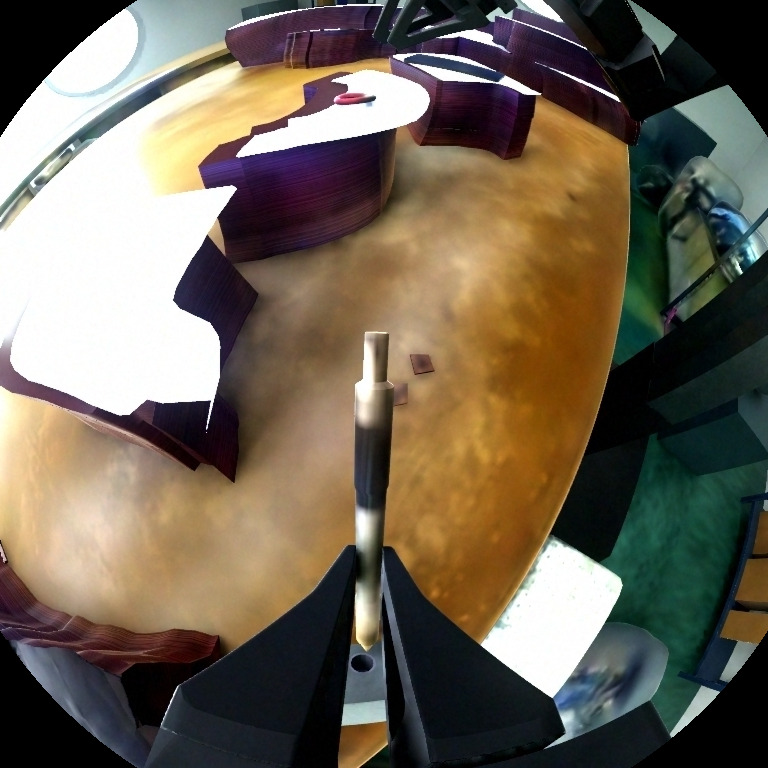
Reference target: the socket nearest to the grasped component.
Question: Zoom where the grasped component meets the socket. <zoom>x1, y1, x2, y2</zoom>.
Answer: <zoom>320, 600, 420, 700</zoom>
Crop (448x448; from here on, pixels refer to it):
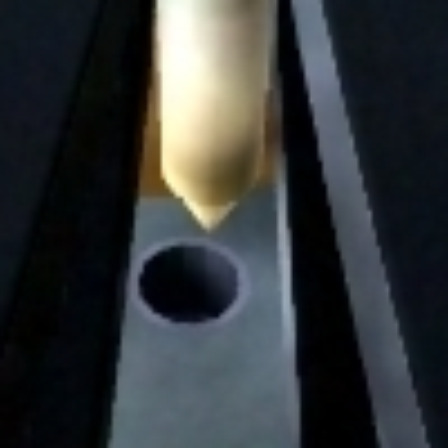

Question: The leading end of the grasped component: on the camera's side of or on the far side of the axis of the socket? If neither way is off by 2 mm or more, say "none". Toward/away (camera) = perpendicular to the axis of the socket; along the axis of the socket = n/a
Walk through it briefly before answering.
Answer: Leading end at [209, 226], socket at [189, 283]
Gap along the axis ≈ 2.5 mm
Pushed straight in, it lands at [209, 236]
Its miss has a component of 46.6 px away from the camera
Scale that way ≈ 7.66 px/mm
Offset = 46.6 / 7.66 = 6.1 mm
Final answer: far side
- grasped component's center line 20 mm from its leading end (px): [211, 134]
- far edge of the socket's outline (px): [188, 243]
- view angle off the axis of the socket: 26°
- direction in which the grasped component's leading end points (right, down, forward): [-0.04, 0.97, 0.22]
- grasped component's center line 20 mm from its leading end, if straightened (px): [209, 133]
